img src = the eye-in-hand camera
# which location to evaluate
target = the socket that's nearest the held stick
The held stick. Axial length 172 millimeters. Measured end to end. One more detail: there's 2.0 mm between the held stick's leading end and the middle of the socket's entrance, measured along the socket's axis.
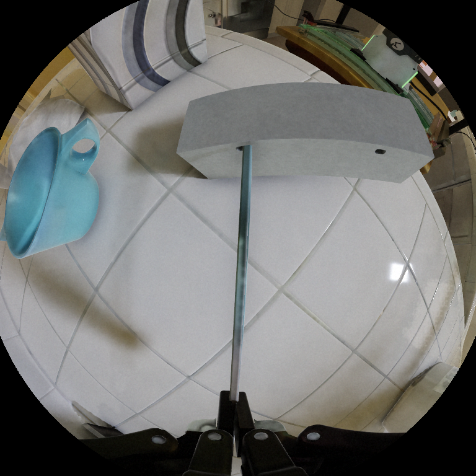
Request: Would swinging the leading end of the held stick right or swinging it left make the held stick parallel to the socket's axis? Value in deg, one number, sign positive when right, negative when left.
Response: 0

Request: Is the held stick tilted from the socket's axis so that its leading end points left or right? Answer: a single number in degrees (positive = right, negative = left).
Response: 0

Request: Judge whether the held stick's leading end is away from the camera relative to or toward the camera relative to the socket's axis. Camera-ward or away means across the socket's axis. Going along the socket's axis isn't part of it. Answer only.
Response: Toward

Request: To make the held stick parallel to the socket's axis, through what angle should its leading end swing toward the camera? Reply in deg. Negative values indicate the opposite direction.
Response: 3

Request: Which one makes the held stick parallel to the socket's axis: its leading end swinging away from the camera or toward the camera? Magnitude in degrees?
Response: 3 deg toward
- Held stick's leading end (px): (247, 146)
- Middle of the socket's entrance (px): (242, 148)
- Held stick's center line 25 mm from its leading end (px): (245, 194)
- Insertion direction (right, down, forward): [0.06, -1.00, 0.06]
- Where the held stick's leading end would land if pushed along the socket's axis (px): (247, 143)
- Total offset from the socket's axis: 5.7 mm
